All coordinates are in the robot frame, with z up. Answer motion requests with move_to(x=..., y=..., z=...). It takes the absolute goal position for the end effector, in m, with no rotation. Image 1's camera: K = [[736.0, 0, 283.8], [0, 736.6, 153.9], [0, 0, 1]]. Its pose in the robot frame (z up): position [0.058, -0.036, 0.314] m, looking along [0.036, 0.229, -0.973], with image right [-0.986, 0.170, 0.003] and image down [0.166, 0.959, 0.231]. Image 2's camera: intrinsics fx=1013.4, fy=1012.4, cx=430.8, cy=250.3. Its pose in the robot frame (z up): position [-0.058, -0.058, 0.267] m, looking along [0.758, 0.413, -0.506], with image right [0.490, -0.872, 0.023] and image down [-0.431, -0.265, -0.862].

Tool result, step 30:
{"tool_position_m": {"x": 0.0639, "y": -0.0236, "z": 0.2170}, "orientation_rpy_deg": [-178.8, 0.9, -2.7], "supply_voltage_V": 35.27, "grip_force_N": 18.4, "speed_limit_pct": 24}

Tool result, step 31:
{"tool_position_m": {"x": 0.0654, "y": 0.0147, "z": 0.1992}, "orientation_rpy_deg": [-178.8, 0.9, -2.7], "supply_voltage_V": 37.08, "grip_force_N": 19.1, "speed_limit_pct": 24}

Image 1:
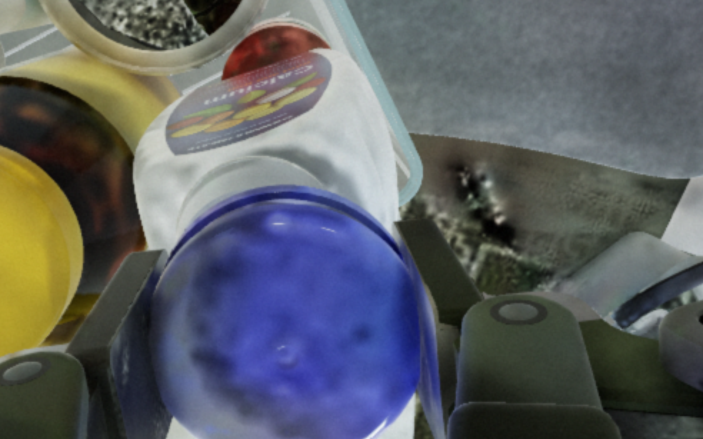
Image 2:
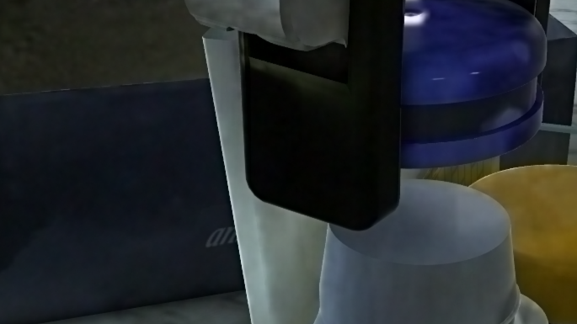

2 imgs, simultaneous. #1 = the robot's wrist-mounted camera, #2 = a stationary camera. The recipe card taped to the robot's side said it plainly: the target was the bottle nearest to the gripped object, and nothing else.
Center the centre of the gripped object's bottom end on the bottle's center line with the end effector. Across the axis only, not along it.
move_to(x=0.0708, y=0.0157, z=0.1992)
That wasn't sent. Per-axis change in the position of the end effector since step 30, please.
{"x": 0.0015, "y": 0.0383, "z": -0.0178}
